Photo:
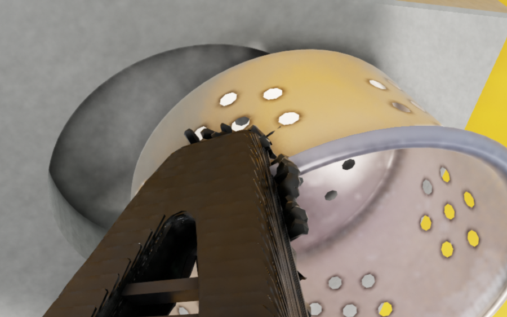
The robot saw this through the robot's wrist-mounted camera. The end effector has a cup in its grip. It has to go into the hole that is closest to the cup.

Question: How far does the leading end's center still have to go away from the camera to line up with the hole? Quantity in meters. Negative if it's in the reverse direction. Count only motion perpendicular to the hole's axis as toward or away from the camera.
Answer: 0.0008
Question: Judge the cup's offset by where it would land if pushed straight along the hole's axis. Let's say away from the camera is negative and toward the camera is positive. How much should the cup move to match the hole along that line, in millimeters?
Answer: -0.8 mm
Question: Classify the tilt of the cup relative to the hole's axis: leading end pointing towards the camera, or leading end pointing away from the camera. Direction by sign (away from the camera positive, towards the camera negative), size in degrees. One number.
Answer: -5
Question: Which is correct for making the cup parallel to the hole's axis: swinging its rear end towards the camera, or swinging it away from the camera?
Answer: Towards
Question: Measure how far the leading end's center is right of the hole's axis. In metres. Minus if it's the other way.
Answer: 0.0147
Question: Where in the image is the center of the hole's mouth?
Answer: (199, 179)
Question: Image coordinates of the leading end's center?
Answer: (273, 172)
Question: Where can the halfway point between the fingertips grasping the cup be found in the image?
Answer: (329, 246)
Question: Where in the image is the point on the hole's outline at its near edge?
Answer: (140, 60)
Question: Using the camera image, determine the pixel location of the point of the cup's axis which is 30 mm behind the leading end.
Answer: (329, 281)
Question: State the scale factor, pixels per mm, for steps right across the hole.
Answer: 4.6
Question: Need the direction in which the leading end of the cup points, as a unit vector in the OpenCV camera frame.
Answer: [-0.29, -0.65, 0.70]
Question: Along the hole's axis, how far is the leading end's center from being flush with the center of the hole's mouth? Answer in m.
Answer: 0.0086 m
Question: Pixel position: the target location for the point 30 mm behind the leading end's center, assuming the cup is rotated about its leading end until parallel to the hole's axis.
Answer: (325, 273)
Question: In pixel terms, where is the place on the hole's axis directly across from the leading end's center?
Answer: (209, 203)
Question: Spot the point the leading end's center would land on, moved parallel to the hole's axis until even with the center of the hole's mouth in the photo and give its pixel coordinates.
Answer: (260, 148)
